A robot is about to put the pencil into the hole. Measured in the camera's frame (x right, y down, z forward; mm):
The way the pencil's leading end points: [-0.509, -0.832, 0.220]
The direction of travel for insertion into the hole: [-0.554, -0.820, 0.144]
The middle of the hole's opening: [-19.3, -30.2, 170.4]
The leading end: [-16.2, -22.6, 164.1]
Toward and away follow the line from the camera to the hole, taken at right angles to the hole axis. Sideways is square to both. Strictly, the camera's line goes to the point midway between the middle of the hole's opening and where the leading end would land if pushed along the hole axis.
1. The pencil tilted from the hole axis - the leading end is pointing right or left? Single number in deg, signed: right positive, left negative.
3

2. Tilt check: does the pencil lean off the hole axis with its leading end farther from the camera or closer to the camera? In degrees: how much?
4° farther

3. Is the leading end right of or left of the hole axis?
left

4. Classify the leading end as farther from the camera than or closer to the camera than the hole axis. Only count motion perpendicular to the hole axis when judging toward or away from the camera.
closer
